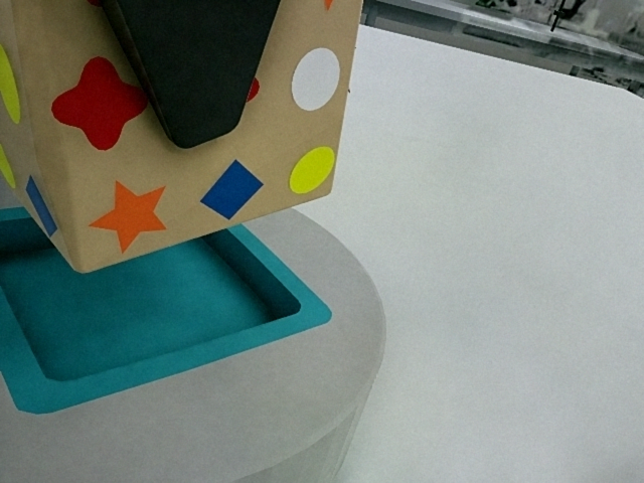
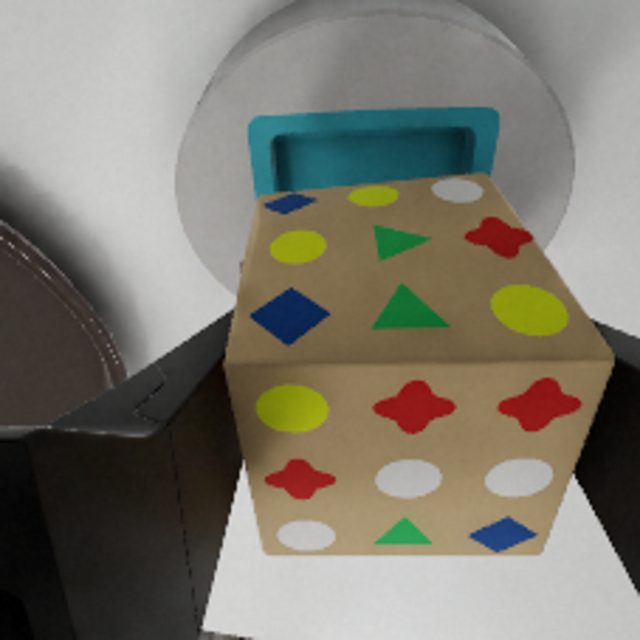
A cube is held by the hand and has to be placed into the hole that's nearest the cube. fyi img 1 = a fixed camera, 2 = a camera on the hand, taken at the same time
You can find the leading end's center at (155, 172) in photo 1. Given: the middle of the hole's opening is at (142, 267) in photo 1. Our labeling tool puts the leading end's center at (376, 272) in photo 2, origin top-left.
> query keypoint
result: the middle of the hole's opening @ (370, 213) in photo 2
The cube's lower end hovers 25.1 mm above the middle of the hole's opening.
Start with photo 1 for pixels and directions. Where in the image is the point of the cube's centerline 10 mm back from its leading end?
(153, 129)
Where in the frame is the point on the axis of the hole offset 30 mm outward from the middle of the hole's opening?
(152, 151)
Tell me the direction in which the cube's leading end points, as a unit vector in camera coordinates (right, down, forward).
[-0.13, 0.83, 0.55]
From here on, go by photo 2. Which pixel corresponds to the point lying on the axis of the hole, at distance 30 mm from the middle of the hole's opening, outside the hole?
(378, 283)
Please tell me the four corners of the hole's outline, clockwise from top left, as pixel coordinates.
(264, 134), (478, 122), (455, 277), (286, 283)
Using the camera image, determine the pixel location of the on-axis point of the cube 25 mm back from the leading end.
(387, 340)
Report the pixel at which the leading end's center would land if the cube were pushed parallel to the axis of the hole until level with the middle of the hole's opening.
(369, 215)
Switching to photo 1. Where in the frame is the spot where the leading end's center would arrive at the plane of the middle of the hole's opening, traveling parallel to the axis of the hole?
(146, 267)
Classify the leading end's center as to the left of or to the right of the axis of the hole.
right
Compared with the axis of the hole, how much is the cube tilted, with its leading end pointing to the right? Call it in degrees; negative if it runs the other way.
6
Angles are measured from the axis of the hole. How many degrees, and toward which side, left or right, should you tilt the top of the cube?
6 degrees, right
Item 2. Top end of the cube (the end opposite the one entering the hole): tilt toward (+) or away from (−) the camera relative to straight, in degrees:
3°
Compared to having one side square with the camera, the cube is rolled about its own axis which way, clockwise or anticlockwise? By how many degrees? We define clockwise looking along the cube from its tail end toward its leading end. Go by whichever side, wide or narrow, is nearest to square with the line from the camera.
27° anticlockwise
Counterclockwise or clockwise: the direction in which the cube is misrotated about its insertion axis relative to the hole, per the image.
counterclockwise
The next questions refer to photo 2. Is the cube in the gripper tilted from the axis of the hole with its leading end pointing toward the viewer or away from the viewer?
away
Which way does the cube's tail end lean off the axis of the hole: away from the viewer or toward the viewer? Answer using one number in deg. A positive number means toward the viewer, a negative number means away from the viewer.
7
